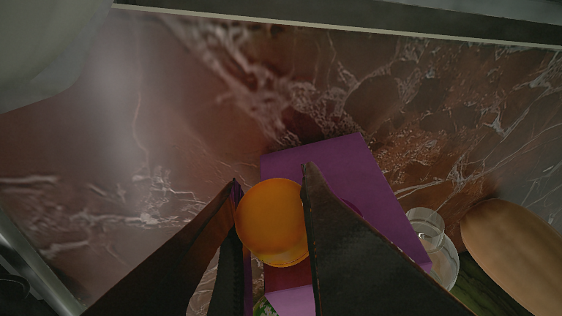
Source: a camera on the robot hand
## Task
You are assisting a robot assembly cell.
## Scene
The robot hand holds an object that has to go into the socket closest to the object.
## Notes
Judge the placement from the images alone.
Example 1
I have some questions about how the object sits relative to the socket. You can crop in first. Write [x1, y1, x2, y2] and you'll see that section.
[130, 66, 380, 316]
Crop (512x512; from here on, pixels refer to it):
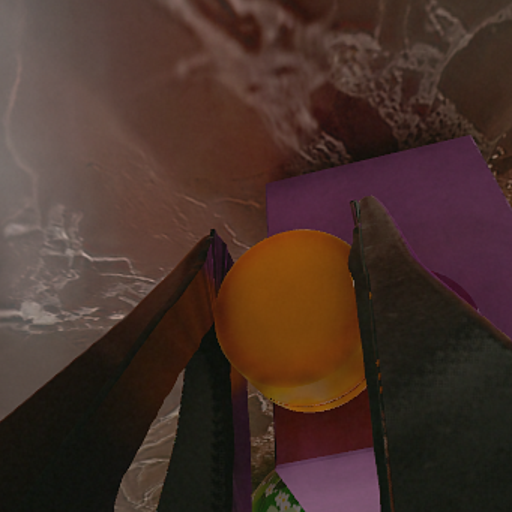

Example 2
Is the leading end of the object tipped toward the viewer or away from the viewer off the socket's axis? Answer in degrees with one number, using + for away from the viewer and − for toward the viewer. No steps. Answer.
10

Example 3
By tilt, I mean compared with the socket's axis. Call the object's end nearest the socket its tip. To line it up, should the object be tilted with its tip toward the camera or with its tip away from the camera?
Tilt it 10° with its tip toward the camera.

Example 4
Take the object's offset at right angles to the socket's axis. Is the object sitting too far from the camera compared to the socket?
No

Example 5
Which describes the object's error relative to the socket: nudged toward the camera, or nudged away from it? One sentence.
It's nudged toward the camera.

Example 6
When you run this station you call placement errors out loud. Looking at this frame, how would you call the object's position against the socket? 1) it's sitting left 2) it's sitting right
1

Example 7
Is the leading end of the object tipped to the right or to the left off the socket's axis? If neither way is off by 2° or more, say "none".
Right

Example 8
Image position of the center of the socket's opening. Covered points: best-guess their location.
(405, 326)

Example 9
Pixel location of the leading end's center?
(314, 333)

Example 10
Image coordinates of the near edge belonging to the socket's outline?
(431, 393)

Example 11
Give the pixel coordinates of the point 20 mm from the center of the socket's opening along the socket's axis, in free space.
(393, 267)

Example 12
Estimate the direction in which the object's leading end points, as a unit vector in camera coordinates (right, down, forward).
[0.26, 0.58, 0.77]

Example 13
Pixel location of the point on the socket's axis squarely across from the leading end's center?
(400, 300)

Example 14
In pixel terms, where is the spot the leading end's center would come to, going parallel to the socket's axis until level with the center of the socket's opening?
(323, 356)
